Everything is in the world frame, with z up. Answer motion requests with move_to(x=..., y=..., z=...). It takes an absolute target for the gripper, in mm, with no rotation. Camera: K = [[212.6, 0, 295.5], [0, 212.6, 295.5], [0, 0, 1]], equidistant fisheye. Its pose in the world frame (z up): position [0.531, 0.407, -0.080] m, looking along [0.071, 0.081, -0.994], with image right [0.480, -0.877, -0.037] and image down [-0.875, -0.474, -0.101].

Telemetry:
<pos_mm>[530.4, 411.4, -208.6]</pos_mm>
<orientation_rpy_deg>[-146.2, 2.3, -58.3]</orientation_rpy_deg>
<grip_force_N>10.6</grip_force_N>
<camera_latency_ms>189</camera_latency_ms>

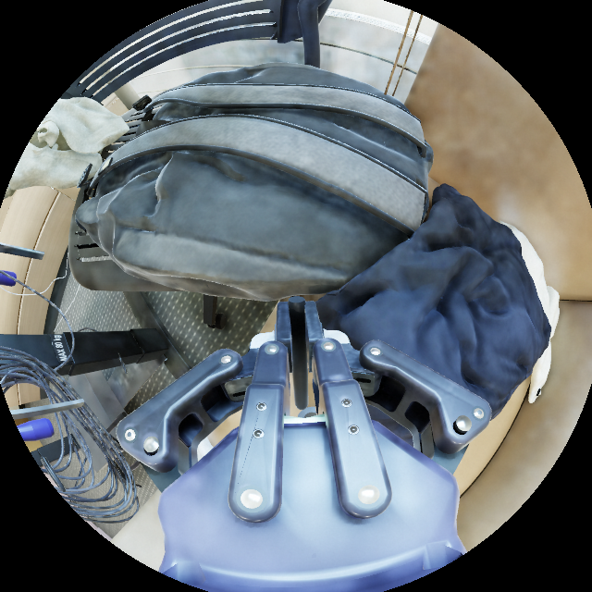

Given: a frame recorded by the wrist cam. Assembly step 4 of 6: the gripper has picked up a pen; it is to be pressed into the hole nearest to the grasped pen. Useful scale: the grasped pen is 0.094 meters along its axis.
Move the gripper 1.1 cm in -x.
move_to(x=519.4, y=411.4, z=-208.6)
